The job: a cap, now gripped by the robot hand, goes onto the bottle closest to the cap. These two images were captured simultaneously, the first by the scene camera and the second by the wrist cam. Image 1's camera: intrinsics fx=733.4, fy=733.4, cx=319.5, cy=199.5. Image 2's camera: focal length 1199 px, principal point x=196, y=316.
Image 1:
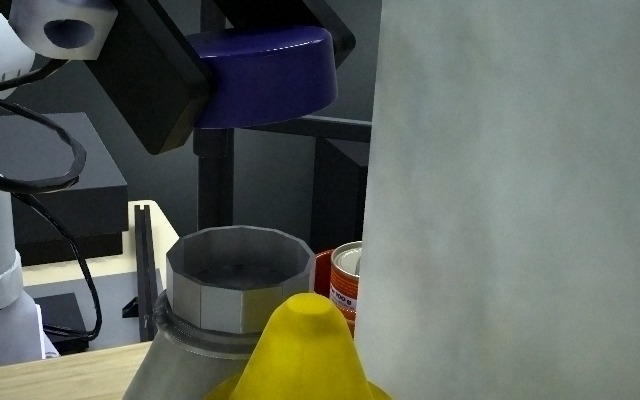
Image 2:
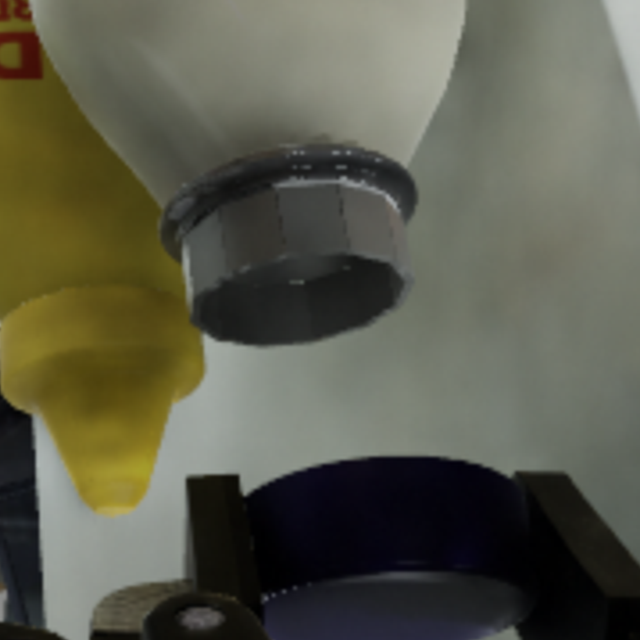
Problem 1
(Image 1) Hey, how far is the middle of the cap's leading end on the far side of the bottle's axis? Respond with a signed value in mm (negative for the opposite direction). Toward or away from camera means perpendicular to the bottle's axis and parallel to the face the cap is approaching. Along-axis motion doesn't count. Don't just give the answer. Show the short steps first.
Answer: Image 1: leading end at x=248, y=103, bottle at x=242, y=254
Image 2: leading end at x=375, y=514, bottle at x=301, y=302
Let g be the gap along the axis, d the offset away from image 1's camera, and s the offset to the right in image 1
s ≈ 0.5 mm
In image 1 it looks 33.6 mm out along the axis: 0.9 g + 0.43 d = 33.6
In image 2 it looks 5.3 mm across the axis (right is positive): 0.84 d + 0.54 s = 5.3
Solving: g = 34.5 mm, d = 6.0 mm
Answer: 6.0
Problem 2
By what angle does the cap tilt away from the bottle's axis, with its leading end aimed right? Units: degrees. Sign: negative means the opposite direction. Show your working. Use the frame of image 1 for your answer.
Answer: Leading end at x=248, y=103
10 mm back along its center line: x=242, y=58
If it were straight, that would be at x=249, y=58
The difference has a component of 6.6 px left
At about 4.62 px/mm, that's 6.6 / 4.62 = 1.4 mm
Its tail end leans asin(1.4 / 10) = 8° that way, so its leading end points right
Answer: 8
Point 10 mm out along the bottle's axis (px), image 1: x=242, y=214
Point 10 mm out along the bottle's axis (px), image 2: x=311, y=363
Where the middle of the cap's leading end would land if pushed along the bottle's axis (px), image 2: x=335, y=289
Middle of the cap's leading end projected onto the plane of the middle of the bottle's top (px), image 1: x=244, y=243
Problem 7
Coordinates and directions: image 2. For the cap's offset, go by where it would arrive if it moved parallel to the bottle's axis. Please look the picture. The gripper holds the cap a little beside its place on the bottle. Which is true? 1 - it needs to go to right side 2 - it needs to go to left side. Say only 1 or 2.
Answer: 2
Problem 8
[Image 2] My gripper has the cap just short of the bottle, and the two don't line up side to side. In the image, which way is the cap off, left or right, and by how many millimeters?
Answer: Right, 5.3 mm
